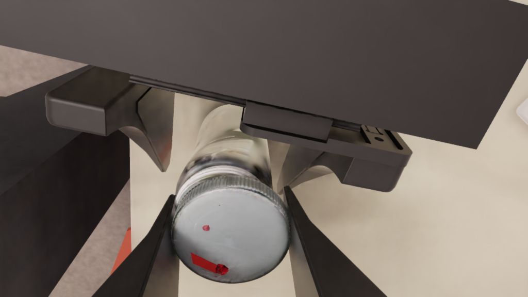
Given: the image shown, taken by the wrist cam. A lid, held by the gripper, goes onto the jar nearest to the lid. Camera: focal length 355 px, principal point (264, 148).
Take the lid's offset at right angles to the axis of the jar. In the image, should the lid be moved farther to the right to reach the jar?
No

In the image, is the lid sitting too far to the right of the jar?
Yes

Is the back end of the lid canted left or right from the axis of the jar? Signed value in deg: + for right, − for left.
0

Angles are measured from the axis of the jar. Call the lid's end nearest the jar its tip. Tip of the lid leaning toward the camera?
Yes

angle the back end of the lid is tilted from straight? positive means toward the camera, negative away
-2°

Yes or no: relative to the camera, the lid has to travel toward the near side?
Yes

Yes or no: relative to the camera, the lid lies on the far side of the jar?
Yes
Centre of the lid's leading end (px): (232, 224)
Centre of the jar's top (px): (222, 217)
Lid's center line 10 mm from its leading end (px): (231, 238)
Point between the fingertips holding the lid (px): (233, 199)
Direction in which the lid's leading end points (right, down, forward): [-0.03, -0.41, 0.91]
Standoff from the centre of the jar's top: 3.8 mm
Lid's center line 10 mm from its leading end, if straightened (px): (231, 238)
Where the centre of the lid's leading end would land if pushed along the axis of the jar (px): (233, 220)
